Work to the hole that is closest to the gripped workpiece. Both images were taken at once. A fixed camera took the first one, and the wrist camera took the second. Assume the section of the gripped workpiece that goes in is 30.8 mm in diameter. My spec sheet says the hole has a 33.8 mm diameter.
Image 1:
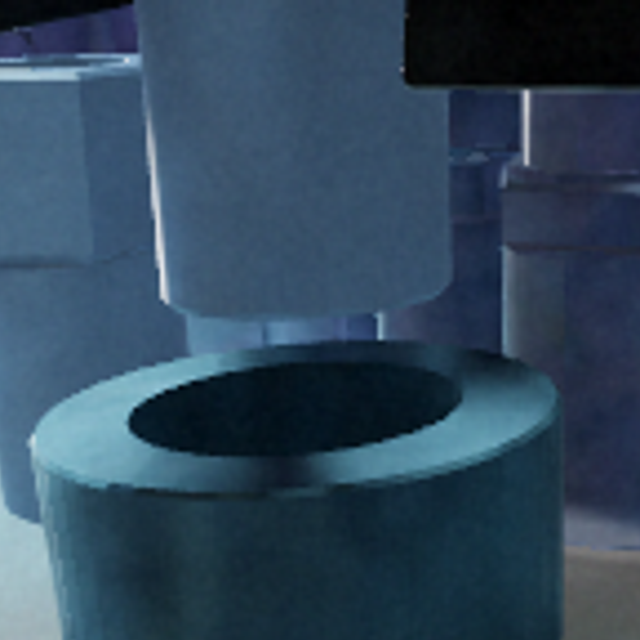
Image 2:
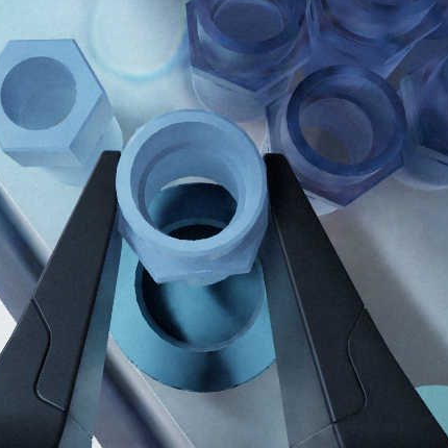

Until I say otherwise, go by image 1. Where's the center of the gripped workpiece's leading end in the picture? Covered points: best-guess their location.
(307, 294)
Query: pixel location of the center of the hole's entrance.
(294, 404)
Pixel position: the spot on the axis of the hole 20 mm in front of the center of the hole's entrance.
(277, 198)
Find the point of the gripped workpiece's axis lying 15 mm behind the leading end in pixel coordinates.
(298, 146)
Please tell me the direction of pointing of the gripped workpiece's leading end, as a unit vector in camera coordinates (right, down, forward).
[0.06, 0.92, 0.39]
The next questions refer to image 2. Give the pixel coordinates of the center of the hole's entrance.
(198, 283)
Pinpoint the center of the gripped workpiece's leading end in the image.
(193, 224)
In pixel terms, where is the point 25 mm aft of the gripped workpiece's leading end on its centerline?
(192, 208)
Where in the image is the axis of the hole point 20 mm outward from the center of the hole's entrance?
(197, 282)
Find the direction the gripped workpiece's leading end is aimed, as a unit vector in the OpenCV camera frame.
[0.10, 0.30, 0.95]
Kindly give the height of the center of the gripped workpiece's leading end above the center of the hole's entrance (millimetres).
7.9
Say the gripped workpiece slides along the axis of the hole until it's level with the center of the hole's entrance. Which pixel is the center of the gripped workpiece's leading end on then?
(194, 226)
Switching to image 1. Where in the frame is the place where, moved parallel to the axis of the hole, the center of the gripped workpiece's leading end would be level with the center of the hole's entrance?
(312, 366)
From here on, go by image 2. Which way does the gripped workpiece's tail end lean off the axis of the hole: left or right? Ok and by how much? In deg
0.9° right
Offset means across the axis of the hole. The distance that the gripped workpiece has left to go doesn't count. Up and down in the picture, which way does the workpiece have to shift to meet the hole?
Down
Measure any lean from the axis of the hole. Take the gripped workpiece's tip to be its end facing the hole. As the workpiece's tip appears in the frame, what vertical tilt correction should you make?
Tip tilted up
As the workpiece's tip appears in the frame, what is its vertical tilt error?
Tip tilted down
